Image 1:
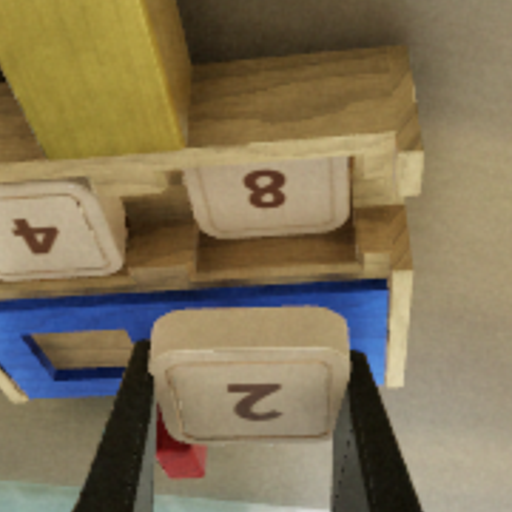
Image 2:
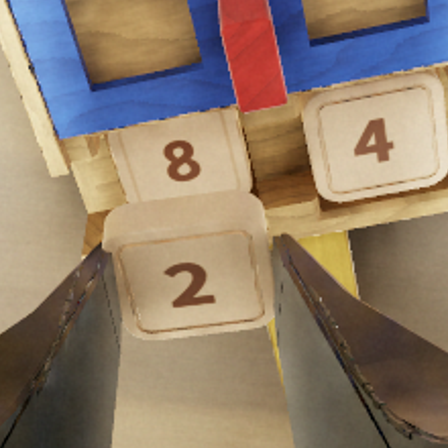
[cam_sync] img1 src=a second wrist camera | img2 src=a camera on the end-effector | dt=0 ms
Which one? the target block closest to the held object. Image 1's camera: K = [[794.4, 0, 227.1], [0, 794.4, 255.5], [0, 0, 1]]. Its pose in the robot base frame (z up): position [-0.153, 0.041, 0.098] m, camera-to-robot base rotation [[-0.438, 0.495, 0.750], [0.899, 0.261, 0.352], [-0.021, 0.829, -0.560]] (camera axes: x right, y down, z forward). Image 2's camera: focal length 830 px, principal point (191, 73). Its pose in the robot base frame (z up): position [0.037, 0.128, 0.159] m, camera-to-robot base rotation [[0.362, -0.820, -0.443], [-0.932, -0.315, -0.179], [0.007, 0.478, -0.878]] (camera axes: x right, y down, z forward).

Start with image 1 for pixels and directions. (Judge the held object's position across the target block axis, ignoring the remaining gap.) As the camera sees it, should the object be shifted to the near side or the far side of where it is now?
the near side

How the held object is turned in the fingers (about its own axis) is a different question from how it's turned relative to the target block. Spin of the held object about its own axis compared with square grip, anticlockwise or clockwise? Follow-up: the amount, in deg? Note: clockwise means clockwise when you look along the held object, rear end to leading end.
7° anticlockwise

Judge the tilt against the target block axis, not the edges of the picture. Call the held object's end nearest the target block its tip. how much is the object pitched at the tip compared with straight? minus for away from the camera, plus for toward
-5°

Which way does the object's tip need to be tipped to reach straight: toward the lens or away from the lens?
Toward the lens, by 5°.

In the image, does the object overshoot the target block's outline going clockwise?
Yes.

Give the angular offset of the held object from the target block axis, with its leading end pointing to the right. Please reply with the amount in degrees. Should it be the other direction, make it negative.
0
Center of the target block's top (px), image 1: (267, 190)
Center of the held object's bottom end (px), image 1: (252, 359)
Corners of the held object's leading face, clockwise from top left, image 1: (147, 308), (348, 302), (342, 402), (173, 405)
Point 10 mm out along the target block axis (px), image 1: (267, 237)
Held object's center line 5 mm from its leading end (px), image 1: (252, 388)
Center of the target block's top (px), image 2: (180, 160)
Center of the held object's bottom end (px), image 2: (191, 252)
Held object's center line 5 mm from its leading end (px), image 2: (192, 273)
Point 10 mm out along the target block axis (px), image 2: (179, 188)
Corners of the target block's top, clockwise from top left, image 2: (98, 118), (231, 91), (257, 199), (133, 223)
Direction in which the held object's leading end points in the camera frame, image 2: [-0.02, -0.56, 0.83]
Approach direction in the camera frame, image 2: [-0.01, -0.48, 0.88]
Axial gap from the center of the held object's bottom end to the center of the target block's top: 32 mm
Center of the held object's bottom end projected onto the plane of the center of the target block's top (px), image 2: (190, 153)
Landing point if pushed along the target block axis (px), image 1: (253, 196)

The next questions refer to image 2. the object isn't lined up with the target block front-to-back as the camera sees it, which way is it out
forward, toward the camera

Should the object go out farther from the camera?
Yes
